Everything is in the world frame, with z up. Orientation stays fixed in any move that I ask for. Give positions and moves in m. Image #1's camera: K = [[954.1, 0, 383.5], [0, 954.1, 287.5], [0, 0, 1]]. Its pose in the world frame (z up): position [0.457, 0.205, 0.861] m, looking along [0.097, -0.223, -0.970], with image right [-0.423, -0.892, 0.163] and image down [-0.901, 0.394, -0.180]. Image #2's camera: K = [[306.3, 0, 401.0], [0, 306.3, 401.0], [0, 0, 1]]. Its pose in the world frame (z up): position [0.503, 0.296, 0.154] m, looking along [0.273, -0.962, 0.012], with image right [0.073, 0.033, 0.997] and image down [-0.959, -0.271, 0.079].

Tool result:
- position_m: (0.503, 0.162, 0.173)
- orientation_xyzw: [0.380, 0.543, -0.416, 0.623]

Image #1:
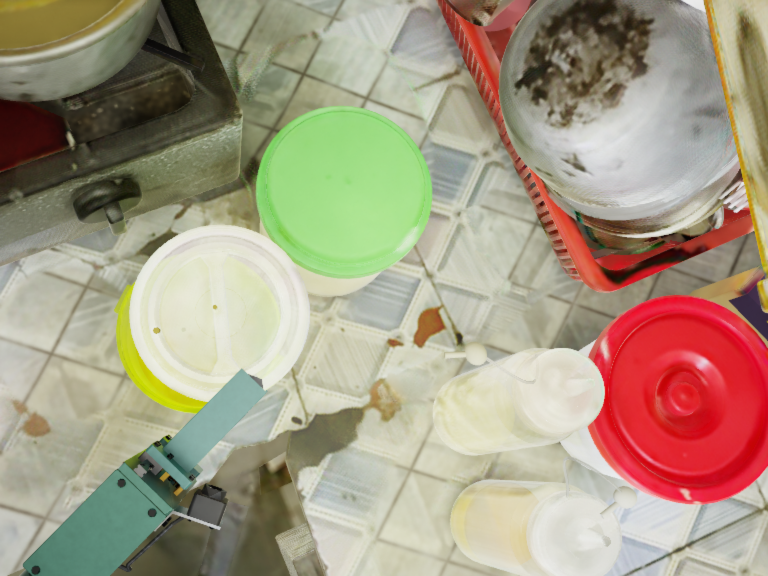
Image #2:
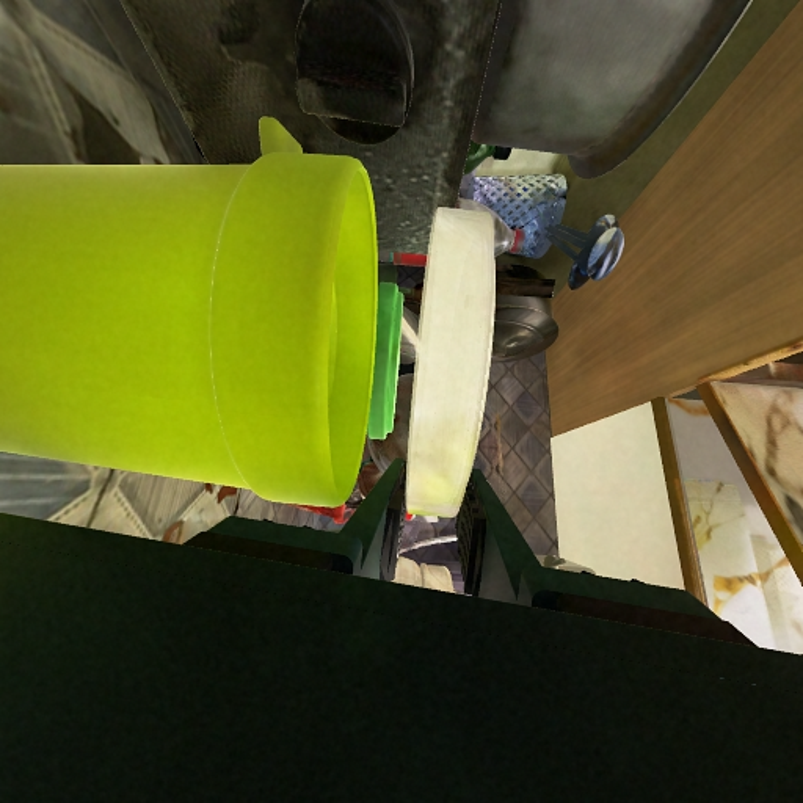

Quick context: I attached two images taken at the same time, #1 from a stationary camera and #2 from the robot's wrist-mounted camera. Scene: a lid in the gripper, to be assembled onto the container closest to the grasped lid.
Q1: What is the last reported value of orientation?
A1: [0.380, 0.543, -0.416, 0.623]
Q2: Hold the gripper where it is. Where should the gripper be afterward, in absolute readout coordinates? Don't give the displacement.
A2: (0.503, 0.162, 0.173)
